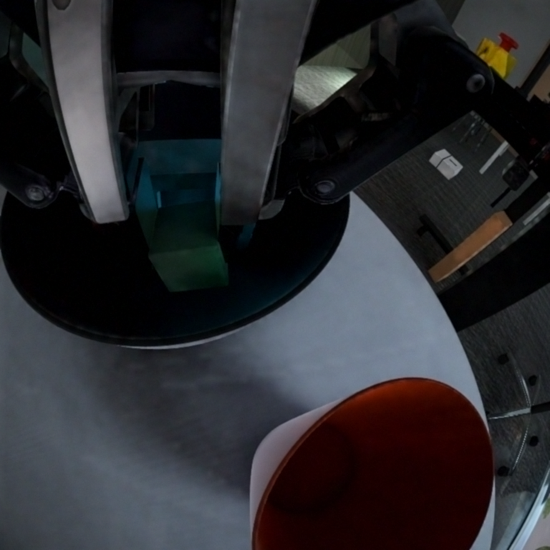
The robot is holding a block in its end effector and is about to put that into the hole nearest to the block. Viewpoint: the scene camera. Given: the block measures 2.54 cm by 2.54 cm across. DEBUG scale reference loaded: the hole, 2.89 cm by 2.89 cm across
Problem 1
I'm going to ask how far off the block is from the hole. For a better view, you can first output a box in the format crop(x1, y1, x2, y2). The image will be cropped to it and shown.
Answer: crop(120, 170, 270, 320)
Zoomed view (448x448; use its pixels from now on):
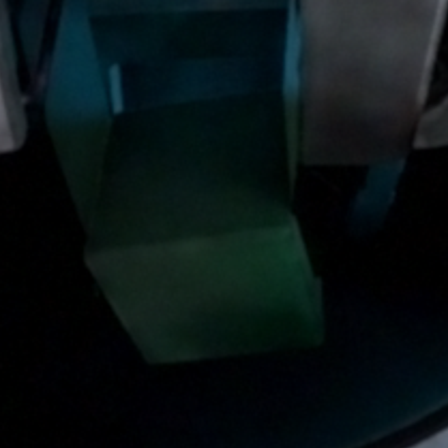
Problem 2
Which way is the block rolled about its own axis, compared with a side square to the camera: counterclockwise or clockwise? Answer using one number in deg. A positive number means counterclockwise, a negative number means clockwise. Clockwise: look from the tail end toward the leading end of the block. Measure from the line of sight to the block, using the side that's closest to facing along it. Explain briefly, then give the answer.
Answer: Across its leading end, its midline runs from [136, 172] to [307, 149]
Square to the camera, that would run from [132, 155] to [307, 167]
So it's rolled about 16° counterclockwise
Answer: 16
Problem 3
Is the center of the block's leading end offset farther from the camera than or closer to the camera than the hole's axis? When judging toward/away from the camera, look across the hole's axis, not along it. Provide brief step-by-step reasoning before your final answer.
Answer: Leading end at [220, 160], hole at [215, 129]
Gap along the axis ≈ 4.5 mm
Pushed straight in, it lands at [217, 136]
Its miss has a component of 7.5 px farther from the camera
Scale that way ≈ 4.41 px/mm
Offset = 7.5 / 4.41 = 1.7 mm
Answer: farther
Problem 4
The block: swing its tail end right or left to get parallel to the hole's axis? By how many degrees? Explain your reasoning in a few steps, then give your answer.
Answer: Leading end at [220, 160]
20 mm back along its center line: [212, 272]
If it were straight, that would be at [232, 280]
The difference has a component of 19.5 px left
At about 7.69 px/mm, that's 19.5 / 7.69 = 2.5 mm
Its tail end leans asin(2.5 / 20) = 7° that way, so its leading end points right
Answer: 7° right
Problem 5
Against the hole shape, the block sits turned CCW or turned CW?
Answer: CCW
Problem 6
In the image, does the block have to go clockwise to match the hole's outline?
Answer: Yes.
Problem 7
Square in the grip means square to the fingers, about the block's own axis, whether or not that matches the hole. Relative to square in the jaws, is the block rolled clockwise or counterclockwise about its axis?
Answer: counterclockwise
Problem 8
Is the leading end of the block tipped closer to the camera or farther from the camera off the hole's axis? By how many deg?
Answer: 7° farther
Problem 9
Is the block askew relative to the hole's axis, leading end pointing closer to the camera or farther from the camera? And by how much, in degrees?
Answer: 7° farther
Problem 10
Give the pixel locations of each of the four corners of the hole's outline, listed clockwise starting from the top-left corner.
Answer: [109, 64], [326, 55], [303, 183], [124, 195]
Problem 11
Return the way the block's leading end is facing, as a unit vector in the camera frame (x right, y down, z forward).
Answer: [-0.13, -0.83, 0.54]
